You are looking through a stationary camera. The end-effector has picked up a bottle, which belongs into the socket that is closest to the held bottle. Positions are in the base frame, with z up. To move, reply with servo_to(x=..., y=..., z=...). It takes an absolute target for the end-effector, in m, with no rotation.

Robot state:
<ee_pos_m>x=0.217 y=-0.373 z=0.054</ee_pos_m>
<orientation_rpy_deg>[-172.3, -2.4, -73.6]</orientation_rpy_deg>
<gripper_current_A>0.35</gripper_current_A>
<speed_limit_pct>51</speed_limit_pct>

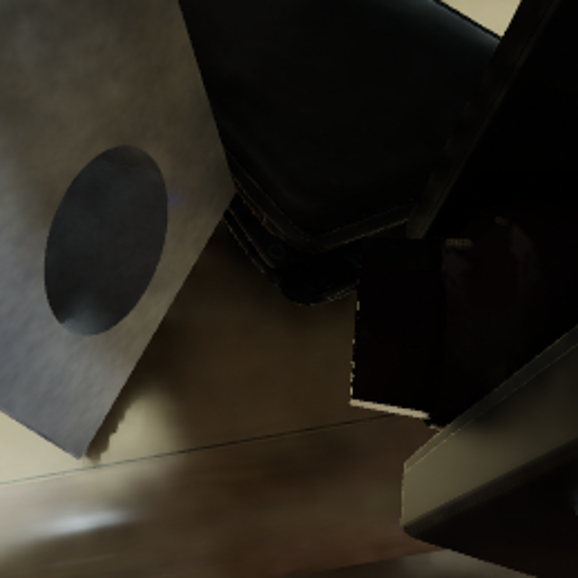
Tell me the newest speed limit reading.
51%
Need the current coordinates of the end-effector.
x=0.217 y=-0.373 z=0.054
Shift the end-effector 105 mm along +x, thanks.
servo_to(x=0.322, y=-0.373, z=0.054)
